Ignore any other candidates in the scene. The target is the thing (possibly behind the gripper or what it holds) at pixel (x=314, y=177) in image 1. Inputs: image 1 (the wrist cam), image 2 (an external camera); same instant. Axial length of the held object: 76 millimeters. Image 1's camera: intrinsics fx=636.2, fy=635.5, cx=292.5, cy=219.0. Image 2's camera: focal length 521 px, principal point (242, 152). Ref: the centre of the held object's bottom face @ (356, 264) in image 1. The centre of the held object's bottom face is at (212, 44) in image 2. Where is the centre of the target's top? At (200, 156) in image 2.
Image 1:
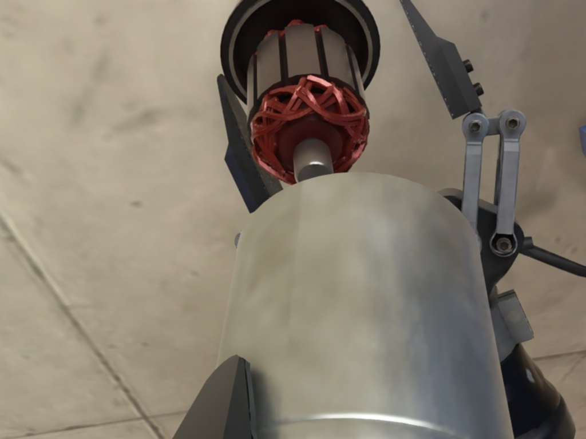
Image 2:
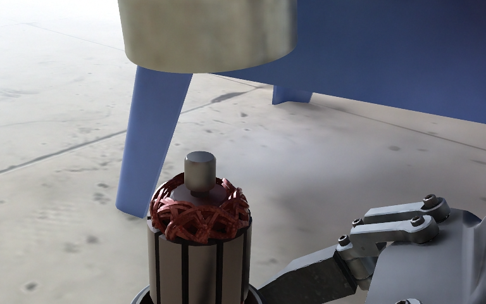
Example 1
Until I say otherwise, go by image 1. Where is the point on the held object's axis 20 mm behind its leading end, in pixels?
(355, 329)
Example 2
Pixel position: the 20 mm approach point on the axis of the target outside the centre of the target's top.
(319, 223)
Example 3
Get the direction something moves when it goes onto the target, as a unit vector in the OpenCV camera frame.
[-0.05, -0.68, 0.73]
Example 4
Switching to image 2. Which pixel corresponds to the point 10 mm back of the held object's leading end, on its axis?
(209, 15)
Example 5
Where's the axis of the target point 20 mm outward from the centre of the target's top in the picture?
(200, 103)
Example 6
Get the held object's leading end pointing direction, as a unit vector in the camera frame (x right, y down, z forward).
[0.05, 0.88, 0.47]
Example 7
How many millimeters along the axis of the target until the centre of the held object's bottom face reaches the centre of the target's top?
39 mm
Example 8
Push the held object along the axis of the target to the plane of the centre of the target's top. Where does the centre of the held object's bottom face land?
(210, 148)
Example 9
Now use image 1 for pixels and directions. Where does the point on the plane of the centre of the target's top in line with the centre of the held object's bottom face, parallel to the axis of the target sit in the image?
(339, 165)
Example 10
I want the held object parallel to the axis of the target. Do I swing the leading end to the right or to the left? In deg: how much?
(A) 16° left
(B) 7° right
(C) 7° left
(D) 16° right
C
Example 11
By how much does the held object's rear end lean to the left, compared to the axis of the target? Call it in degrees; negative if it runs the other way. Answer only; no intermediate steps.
7
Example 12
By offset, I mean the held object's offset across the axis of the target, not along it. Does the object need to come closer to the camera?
No.
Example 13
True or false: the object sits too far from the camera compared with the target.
False
